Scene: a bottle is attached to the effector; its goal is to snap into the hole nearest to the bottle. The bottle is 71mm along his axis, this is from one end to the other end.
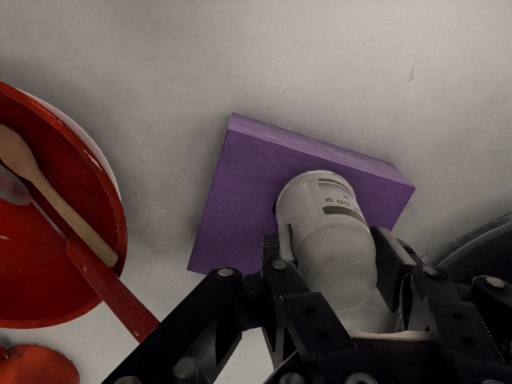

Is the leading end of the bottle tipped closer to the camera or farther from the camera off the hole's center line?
Farther
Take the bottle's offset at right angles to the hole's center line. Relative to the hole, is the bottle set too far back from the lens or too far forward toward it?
Too far forward toward the lens, 6.3 mm.
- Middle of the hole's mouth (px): (311, 215)
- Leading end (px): (315, 208)
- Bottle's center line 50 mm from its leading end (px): (331, 255)
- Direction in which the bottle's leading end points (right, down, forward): [0.02, -0.37, 0.93]
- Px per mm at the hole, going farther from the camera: 1.5
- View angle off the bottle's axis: 26 degrees
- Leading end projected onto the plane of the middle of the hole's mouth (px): (314, 204)
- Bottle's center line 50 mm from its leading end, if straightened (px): (332, 263)
